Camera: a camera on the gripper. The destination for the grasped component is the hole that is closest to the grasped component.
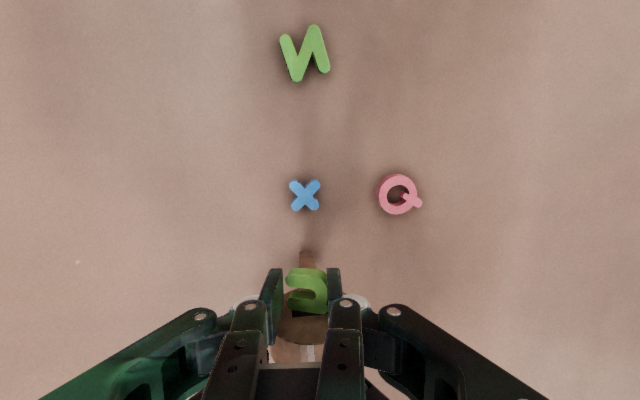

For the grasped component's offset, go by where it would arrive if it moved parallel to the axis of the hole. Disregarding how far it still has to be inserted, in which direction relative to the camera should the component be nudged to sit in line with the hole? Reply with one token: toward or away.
away
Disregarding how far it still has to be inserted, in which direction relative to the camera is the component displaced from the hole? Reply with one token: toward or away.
toward
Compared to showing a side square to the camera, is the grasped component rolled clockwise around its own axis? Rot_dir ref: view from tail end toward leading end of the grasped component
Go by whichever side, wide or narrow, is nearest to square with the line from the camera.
yes
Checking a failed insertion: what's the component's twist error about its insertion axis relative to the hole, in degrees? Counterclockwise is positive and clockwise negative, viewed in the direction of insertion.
-18.8°
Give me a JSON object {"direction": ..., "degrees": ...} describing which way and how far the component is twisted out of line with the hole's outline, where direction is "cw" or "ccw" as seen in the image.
{"direction": "cw", "degrees": 18.8}
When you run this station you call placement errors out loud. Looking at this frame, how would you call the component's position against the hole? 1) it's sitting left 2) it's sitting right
1
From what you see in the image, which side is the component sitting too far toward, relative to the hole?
The left
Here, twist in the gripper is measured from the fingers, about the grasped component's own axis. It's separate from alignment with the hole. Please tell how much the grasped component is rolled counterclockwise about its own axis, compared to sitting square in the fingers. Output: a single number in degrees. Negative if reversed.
-13.7
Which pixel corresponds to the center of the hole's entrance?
[313, 310]
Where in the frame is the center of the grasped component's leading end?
[310, 308]
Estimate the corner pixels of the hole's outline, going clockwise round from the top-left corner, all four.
[291, 307], [333, 303], [335, 313], [291, 317]
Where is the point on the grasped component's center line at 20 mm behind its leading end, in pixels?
[307, 277]
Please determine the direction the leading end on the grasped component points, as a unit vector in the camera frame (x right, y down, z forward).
[0.07, 0.97, 0.23]
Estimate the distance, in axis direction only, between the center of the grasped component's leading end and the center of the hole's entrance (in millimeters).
2.4 mm
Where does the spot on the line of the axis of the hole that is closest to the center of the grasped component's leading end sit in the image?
[312, 306]
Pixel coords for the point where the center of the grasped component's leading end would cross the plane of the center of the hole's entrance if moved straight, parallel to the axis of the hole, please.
[310, 312]
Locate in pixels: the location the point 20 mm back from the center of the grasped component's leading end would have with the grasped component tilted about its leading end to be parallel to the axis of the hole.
[308, 277]
